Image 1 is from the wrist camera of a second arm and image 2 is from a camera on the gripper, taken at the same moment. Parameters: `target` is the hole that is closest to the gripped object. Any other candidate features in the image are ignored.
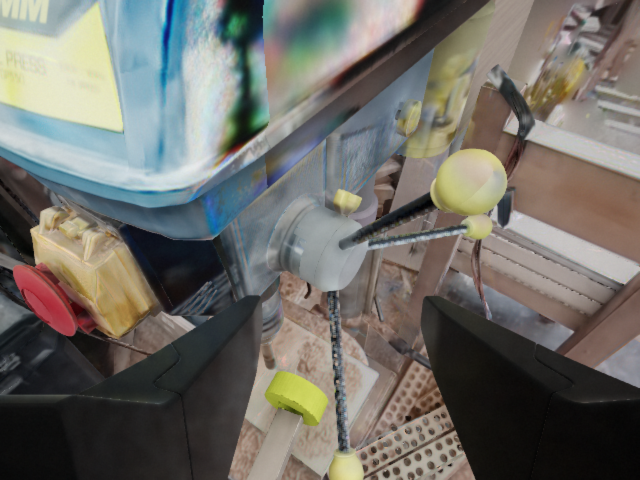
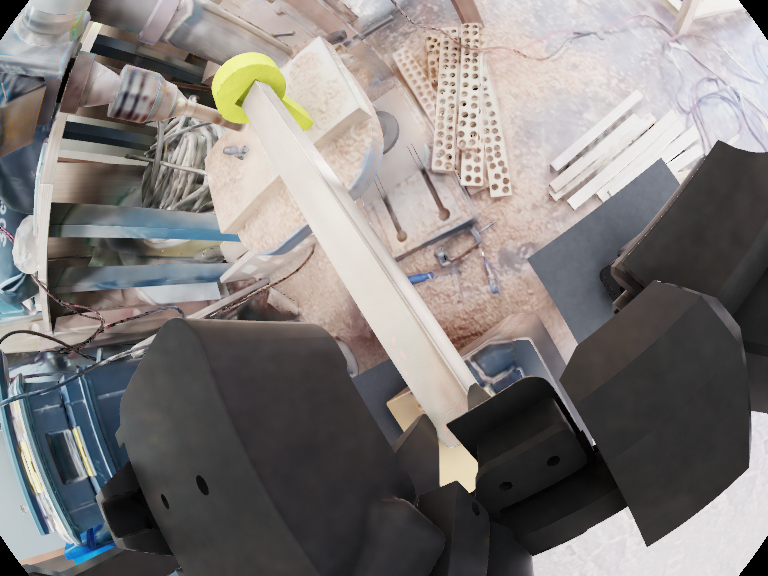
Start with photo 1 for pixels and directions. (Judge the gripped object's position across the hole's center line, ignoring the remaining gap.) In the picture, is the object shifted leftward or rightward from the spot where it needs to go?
It's shifted rightward.
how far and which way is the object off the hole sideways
3 mm right
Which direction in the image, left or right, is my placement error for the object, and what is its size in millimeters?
Right, 3 mm
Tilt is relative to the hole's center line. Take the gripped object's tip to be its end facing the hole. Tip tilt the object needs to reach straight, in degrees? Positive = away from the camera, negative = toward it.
-2°
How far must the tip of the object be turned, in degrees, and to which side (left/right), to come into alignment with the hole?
4 degrees, right
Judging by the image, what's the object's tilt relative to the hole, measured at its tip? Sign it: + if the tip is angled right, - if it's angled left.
-4°
